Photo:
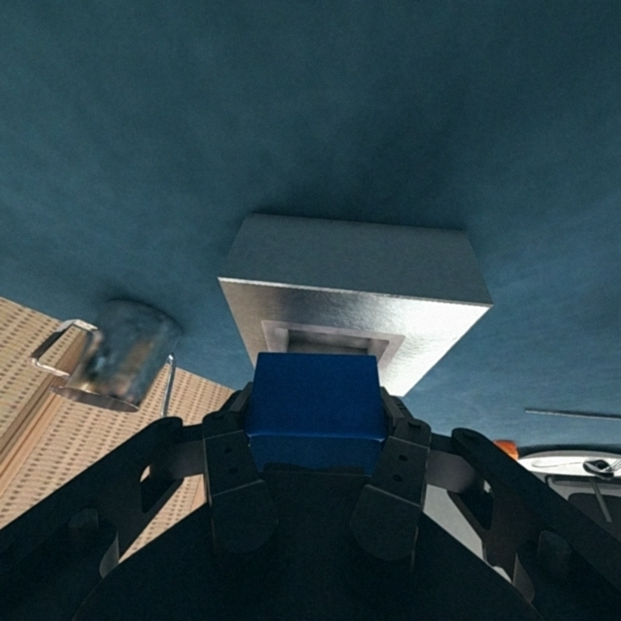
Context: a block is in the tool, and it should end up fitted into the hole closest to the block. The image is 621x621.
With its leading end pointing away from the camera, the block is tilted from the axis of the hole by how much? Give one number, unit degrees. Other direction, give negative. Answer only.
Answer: -1
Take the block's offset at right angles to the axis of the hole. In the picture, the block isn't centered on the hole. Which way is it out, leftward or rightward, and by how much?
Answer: Leftward, 6.3 mm
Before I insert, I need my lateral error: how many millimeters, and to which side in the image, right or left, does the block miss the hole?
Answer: 6.3 mm, left
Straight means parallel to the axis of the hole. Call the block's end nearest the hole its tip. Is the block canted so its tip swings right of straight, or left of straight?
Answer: Left
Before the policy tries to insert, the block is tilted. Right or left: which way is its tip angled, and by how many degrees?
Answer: Left, 5 degrees
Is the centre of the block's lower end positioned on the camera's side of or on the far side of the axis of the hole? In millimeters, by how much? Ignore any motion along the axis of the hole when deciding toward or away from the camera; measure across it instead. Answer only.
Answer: 1.0 mm to the far side
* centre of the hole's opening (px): (327, 359)
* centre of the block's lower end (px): (316, 375)
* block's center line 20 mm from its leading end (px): (315, 408)
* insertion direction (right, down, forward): [0.12, -0.80, 0.59]
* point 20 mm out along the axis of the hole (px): (324, 389)
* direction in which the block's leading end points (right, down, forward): [0.03, -0.81, 0.58]
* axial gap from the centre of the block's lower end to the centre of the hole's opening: 11.7 mm
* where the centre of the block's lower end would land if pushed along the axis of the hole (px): (317, 358)
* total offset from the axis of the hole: 6.3 mm
